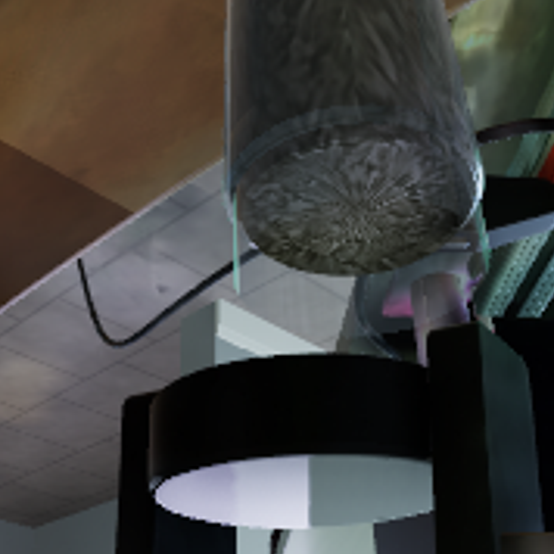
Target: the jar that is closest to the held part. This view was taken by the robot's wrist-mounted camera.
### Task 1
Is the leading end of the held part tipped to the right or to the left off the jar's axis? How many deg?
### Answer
2° right
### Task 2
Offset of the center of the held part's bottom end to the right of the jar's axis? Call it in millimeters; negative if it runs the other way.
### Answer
-9.5
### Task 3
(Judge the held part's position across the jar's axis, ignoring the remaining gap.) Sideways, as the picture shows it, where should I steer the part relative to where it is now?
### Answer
Further right
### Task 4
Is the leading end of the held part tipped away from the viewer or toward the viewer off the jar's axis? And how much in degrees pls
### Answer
5° toward
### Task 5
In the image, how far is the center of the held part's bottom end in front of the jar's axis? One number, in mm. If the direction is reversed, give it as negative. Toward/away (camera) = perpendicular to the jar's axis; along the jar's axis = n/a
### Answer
+1.0
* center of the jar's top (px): [356, 214]
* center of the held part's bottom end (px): [309, 413]
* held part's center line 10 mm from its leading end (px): [311, 481]
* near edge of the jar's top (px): [354, 137]
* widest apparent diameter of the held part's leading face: 317 px
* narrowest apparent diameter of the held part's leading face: 105 px
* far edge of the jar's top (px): [358, 276]
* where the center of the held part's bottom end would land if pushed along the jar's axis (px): [297, 215]
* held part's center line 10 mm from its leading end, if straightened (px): [313, 479]
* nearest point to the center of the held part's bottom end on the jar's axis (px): [376, 410]
